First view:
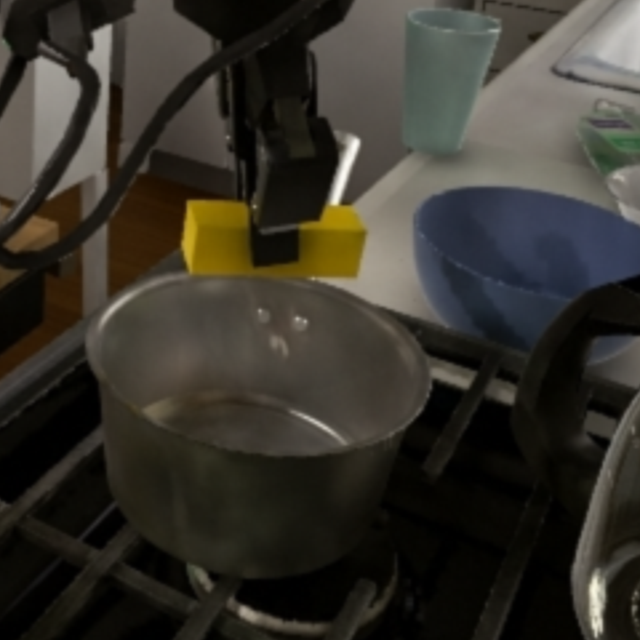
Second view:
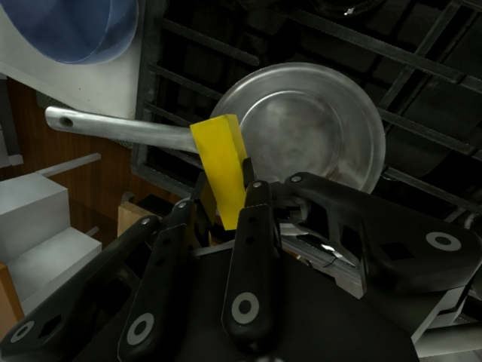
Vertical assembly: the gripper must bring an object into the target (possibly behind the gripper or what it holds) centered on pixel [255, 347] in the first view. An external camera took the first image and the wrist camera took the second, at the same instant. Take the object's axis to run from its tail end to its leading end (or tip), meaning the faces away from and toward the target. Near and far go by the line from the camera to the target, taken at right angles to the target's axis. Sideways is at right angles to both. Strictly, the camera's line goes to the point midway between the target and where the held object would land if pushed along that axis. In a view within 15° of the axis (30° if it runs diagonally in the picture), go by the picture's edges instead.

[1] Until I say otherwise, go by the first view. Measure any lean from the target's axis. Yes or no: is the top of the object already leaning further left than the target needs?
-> no

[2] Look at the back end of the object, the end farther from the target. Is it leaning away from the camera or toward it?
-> Toward it

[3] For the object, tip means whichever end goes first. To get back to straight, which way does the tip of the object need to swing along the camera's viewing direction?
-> Toward the camera

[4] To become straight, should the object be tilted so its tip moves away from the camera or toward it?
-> It should be tilted so its tip moves toward the camera.

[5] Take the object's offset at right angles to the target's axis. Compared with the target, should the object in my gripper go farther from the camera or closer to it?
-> It should go closer to the camera.

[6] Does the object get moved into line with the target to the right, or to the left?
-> left

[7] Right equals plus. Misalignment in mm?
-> 1.5 mm
